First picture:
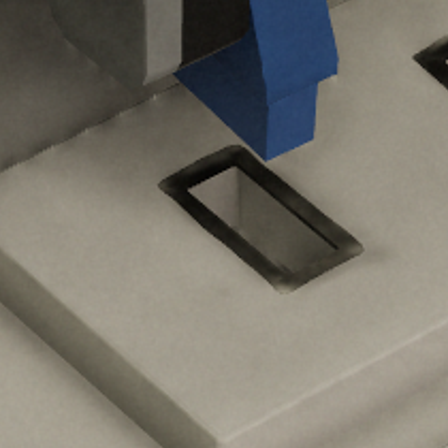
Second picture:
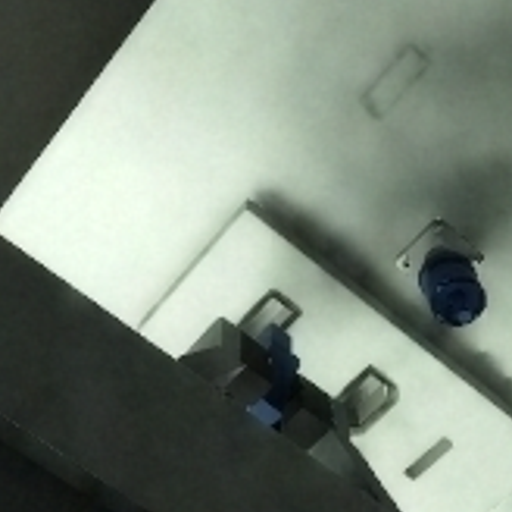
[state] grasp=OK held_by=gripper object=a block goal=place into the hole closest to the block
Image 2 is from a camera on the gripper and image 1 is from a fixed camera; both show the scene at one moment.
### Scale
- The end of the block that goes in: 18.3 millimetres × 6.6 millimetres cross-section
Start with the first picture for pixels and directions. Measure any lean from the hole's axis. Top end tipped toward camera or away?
toward

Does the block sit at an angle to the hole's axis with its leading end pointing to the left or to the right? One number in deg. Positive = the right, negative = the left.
-3

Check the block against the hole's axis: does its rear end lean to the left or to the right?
right

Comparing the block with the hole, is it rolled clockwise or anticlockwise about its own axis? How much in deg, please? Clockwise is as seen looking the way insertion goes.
clockwise, 1 degree
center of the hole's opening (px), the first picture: (261, 217)
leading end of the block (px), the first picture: (239, 103)
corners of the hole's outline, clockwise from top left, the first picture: (182, 187), (235, 159), (341, 248), (287, 277)
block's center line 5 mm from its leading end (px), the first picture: (241, 69)
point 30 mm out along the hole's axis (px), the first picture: (257, 6)
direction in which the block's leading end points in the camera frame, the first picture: [-0.07, 0.77, 0.64]
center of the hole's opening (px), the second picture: (260, 328)
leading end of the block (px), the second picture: (258, 351)
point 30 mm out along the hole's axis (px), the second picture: (257, 388)
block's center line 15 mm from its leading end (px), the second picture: (256, 386)
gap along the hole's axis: 16 mm
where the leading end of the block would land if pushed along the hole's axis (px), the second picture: (260, 321)
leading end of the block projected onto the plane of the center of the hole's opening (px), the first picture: (242, 215)

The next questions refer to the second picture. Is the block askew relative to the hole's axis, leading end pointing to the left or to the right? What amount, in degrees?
right, 1 degree

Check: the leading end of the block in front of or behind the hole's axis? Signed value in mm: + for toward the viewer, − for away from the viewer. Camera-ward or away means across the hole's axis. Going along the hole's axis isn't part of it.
2

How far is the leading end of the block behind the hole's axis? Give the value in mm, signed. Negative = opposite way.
-2
